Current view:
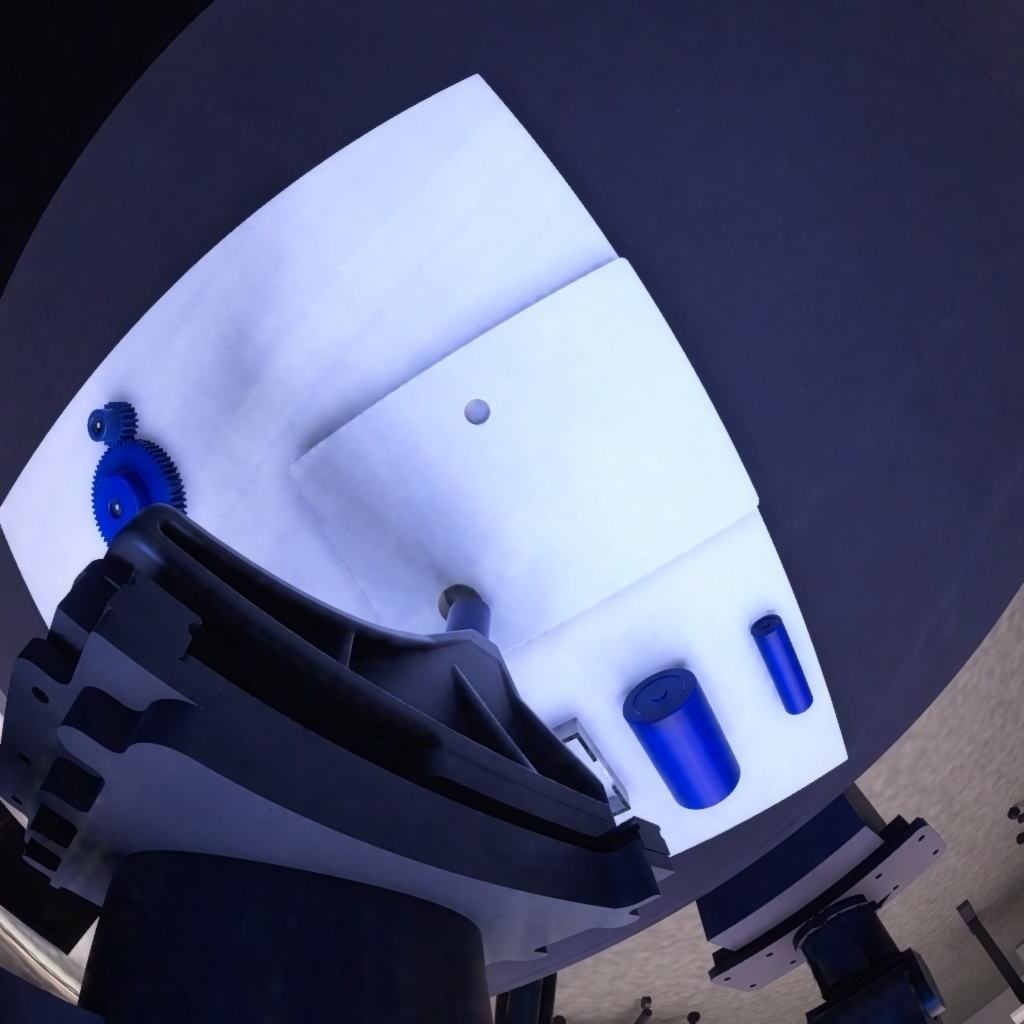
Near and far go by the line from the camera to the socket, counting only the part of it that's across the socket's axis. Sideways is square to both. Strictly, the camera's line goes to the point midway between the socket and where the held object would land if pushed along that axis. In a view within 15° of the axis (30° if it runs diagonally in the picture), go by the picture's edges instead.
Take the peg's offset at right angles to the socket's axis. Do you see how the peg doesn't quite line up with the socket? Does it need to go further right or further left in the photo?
It needs to go further left.
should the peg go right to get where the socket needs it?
no
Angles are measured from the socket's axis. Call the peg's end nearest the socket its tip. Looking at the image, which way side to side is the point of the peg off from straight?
Left
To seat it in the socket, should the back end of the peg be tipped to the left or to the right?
left
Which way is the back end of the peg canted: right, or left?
It's canted right.
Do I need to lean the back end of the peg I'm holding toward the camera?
Yes.
